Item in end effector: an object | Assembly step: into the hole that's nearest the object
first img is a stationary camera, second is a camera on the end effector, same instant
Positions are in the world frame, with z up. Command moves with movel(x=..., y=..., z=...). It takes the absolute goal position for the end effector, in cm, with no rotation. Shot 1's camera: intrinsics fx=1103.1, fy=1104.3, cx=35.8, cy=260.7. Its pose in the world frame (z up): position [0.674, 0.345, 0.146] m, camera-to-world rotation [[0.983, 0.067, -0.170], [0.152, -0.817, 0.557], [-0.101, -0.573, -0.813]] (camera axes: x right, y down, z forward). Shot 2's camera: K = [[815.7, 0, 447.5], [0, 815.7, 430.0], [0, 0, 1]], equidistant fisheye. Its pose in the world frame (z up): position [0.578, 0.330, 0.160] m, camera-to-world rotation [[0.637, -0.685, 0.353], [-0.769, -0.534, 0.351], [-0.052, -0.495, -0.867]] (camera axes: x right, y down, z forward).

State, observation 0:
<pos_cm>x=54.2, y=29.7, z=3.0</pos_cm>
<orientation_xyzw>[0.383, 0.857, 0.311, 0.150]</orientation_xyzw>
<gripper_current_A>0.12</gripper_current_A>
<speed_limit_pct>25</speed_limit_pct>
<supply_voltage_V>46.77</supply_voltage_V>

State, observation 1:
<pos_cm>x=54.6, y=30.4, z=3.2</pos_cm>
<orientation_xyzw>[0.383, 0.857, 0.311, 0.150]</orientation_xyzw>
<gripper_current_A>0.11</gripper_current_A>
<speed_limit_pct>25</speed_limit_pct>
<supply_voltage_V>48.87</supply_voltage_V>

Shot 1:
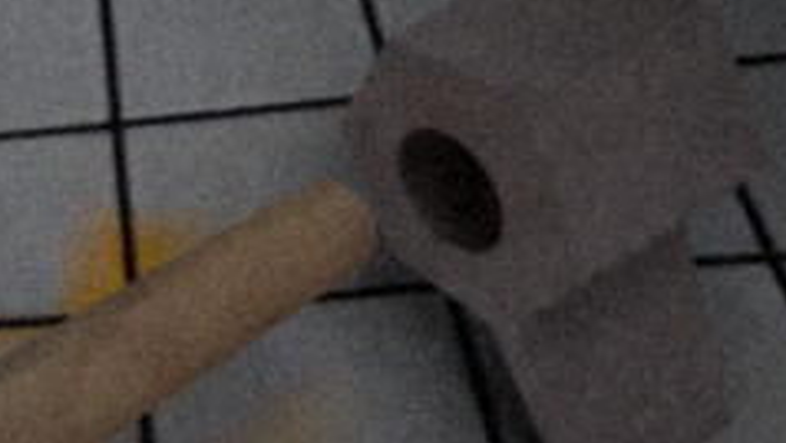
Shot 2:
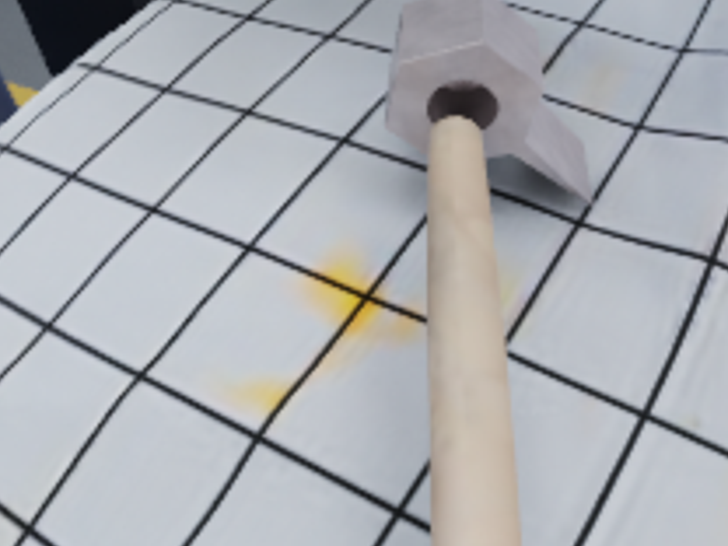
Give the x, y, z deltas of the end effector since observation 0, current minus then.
x=0.4, y=0.7, z=0.2
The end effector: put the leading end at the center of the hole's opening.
movel(x=55.8, y=31.2, z=2.8)
